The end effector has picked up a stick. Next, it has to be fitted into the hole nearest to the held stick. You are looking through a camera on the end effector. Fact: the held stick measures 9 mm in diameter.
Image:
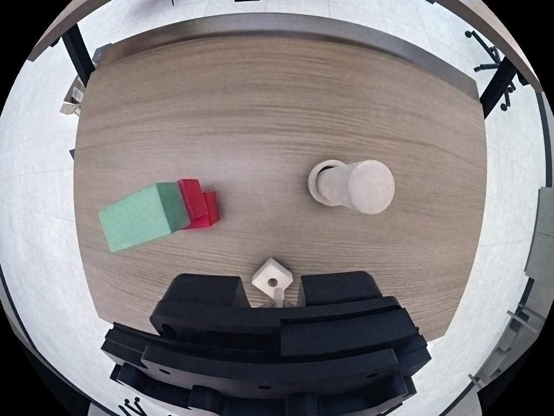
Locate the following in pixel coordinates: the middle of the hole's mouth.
(272, 282)
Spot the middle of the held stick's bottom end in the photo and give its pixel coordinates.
(278, 291)
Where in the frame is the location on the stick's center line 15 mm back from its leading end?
(278, 299)
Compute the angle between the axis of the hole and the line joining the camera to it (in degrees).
29
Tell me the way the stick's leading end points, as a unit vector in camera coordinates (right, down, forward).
[0.02, -0.02, 1.00]
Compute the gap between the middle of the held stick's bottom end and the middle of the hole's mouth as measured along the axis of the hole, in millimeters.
16.6
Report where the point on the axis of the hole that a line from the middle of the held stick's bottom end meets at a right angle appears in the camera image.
(272, 291)
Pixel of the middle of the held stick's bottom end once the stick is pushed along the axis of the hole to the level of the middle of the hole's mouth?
(278, 283)
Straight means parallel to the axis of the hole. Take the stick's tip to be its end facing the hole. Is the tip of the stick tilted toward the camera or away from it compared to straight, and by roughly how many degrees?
Away from the camera, 6°
